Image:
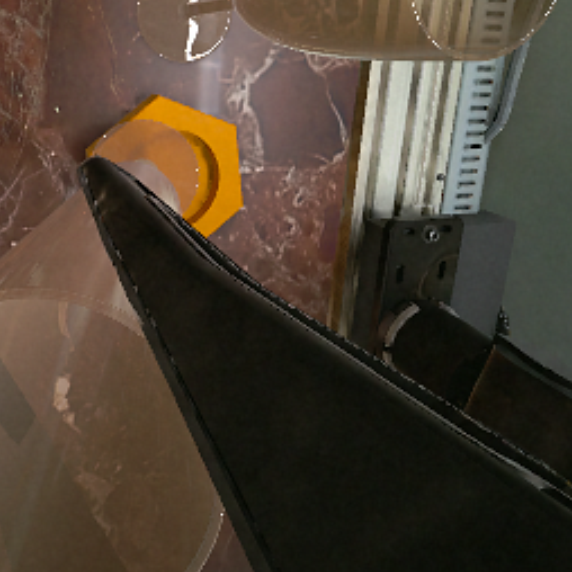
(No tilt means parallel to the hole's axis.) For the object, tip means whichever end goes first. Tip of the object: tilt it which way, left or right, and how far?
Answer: 19° to the left
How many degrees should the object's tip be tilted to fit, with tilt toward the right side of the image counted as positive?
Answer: -19°
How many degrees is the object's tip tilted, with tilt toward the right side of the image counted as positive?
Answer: 19°
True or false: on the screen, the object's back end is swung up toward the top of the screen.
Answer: True
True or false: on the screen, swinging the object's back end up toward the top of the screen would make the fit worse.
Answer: True
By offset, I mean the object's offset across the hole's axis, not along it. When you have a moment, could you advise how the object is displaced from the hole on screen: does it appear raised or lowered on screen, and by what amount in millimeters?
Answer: Raised, 12.5 mm
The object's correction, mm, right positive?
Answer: 25.6 mm
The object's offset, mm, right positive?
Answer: -25.6 mm
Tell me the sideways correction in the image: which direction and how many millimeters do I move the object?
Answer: Right, 25.6 mm
